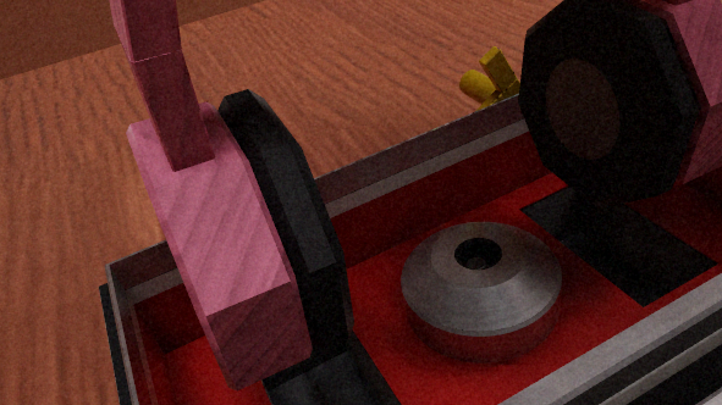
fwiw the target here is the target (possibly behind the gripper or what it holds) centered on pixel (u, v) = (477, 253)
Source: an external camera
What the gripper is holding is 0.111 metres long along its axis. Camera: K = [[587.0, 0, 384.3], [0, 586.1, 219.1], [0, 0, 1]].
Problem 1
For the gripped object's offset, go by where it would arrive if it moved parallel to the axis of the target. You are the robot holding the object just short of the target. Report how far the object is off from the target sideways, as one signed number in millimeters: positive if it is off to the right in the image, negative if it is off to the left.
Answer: -5.8 mm
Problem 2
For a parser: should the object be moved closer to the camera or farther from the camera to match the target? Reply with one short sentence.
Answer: It should be moved farther from the camera.
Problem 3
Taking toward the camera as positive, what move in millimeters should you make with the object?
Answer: -3.4 mm
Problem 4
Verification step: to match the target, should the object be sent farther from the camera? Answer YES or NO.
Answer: YES
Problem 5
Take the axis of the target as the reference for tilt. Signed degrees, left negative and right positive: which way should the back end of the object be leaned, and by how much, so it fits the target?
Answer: -5°
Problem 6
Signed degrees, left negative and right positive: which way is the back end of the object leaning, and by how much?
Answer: +5°
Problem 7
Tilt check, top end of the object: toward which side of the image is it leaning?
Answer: Right
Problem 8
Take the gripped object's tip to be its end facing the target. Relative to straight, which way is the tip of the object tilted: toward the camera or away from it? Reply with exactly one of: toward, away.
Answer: away
